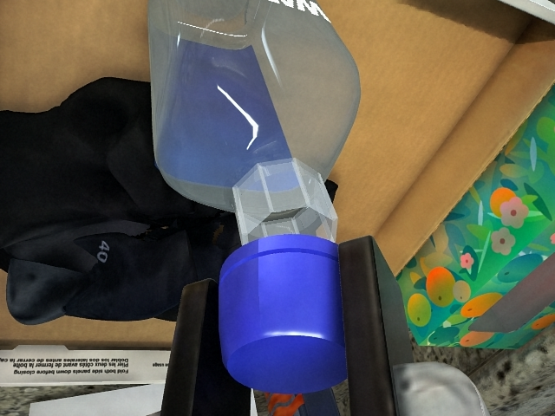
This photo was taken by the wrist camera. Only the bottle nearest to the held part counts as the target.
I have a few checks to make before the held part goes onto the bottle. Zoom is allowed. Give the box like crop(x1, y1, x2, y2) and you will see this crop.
crop(90, 110, 360, 380)
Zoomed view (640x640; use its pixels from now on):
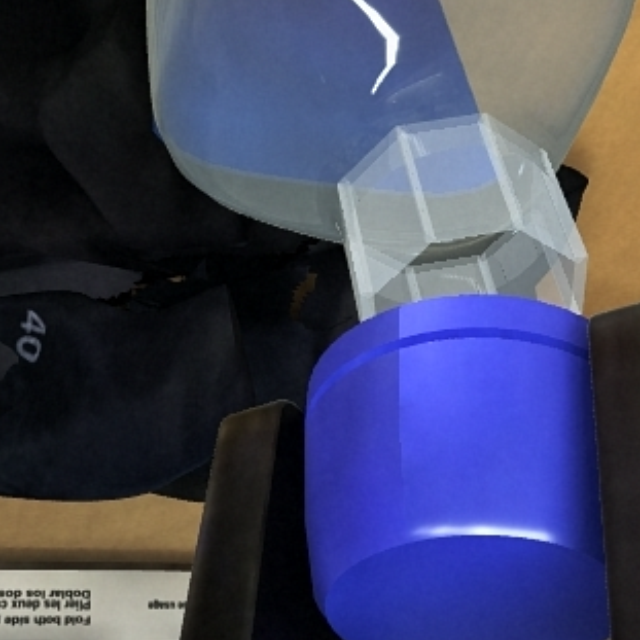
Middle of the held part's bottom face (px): [473, 395]
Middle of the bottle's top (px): [475, 306]
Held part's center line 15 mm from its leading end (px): [476, 538]
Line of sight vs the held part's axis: 54°
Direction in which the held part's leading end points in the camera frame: [0.00, -0.72, 0.69]
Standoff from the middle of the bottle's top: 14 mm
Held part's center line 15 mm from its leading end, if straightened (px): [511, 534]
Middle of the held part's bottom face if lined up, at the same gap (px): [506, 413]
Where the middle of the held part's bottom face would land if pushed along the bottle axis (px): [443, 286]
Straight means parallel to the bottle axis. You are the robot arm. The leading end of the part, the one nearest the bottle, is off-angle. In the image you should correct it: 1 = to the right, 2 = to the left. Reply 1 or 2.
2
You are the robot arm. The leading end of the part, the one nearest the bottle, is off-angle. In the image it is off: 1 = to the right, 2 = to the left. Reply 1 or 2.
1
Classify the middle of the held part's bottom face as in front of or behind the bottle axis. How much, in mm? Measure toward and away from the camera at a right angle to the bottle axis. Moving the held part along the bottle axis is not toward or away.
In front, 4 mm
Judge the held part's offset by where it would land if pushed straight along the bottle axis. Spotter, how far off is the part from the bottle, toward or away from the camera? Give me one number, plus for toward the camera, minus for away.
+4 mm
